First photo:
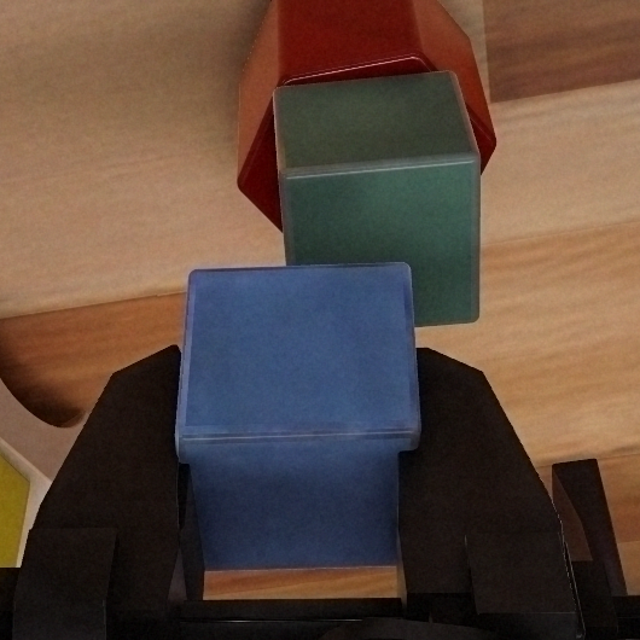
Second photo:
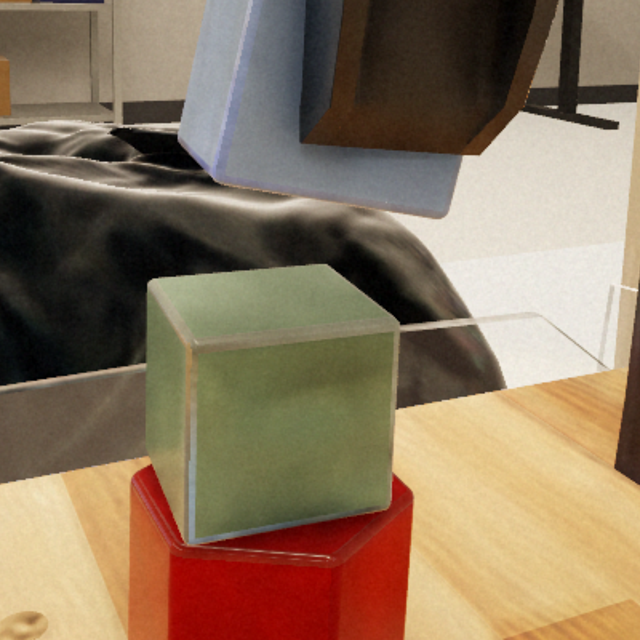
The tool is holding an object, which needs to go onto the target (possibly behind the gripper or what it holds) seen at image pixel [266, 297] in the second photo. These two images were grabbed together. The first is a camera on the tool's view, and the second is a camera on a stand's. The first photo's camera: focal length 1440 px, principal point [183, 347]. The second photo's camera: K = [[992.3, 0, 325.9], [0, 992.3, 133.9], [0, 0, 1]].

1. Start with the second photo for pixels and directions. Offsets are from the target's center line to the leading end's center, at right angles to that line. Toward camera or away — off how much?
13 mm toward the camera.

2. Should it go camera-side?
No.

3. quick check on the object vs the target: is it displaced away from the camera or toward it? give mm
toward the camera, 13 mm

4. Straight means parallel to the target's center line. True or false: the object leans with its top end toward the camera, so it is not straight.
False

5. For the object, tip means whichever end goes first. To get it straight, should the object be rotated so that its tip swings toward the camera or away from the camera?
Away from the camera

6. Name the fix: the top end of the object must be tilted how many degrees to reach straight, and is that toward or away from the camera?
3.7 degrees toward the camera

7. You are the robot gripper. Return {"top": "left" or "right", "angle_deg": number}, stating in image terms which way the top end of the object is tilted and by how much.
{"top": "right", "angle_deg": 11.0}

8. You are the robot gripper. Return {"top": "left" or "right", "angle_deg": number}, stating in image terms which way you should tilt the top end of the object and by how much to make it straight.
{"top": "left", "angle_deg": 11.0}

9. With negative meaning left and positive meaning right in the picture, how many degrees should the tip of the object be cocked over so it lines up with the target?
11.0°

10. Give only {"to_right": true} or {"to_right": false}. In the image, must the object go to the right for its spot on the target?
{"to_right": false}

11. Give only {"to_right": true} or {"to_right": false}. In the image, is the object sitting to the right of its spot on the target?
{"to_right": true}

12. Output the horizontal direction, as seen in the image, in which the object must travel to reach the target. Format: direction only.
left
